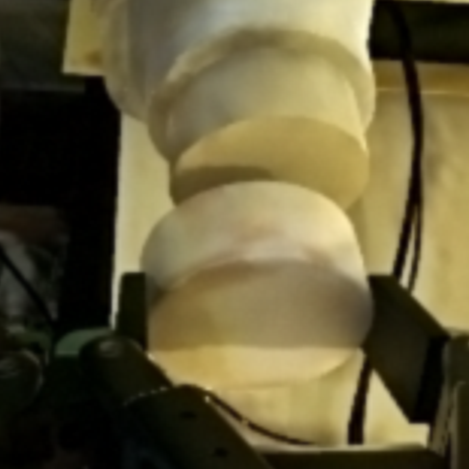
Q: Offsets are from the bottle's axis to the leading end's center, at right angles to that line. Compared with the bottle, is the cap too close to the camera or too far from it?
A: Too far
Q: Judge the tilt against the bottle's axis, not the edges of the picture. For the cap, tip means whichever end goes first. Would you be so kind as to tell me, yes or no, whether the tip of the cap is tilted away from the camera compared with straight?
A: Yes
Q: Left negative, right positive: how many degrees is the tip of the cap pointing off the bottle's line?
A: -2°
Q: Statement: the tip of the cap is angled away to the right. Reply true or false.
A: false
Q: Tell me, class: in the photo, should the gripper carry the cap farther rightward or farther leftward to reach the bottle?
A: It should carry it farther rightward.
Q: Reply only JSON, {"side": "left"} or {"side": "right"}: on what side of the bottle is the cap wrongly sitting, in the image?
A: {"side": "left"}
